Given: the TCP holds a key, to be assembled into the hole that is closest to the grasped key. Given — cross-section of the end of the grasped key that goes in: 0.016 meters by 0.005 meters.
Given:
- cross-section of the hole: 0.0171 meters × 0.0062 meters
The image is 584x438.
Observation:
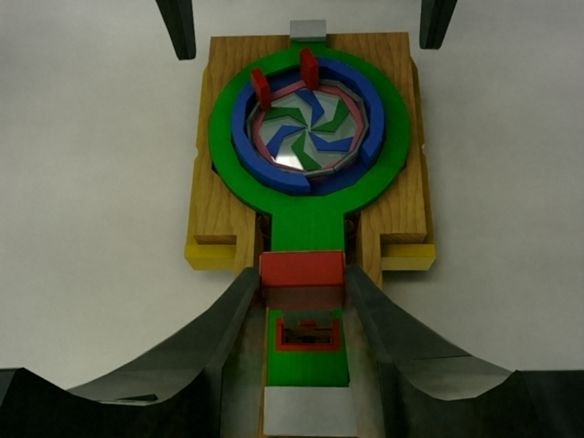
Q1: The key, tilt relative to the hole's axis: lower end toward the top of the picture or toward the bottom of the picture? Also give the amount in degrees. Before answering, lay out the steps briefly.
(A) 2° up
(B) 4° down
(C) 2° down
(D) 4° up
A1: Lower end at (308, 323)
50 mm back along its center line: (302, 270)
If it were straight, that would be at (304, 282)
The difference has a component of 11.9 px toward the top of the picture
At about 3.74 px/mm, that's 11.9 / 3.74 = 3.2 mm
Its tail end leans asin(3.2 / 50) = 4° that way, so its lower end points toward the bottom of the picture
So: B
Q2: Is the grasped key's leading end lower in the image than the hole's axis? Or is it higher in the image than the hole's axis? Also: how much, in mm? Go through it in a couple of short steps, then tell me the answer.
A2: Lower end at (308, 323), hole at (307, 334)
Gap along the axis ≈ 7.0 mm
Pushed straight in, it lands at (309, 327)
Its miss has a component of 6.8 px toward the top of the picture
Scale that way ≈ 2.83 px/mm
Offset = 6.8 / 2.83 = 2.4 mm
So: 2.4 mm higher
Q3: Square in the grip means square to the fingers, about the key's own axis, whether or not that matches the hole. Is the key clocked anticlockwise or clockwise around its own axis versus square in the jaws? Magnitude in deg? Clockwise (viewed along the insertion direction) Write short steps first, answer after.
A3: Across its lower end, its midline runs from (287, 324) to (329, 323)
Square in the fingers, that would run from (287, 323) to (329, 323)
So it's rolled about 0°
So: 0°
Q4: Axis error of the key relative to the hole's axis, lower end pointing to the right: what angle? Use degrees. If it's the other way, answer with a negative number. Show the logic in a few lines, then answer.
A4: Lower end at (308, 323)
50 mm back along its center line: (302, 270)
If it were straight, that would be at (304, 282)
The difference has a component of 1.9 px to the left
At about 3.89 px/mm, that's 1.9 / 3.89 = 0.5 mm
Its tail end leans asin(0.5 / 50) = 1° that way, so its lower end points to the right
So: 1
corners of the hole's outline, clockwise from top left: (282, 325), (332, 325), (332, 344), (282, 343)
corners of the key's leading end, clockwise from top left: (287, 319), (329, 318), (329, 327), (287, 328)
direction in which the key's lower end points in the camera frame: [0.06, 0.45, 0.89]
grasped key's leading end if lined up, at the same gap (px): (307, 330)
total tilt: 4°
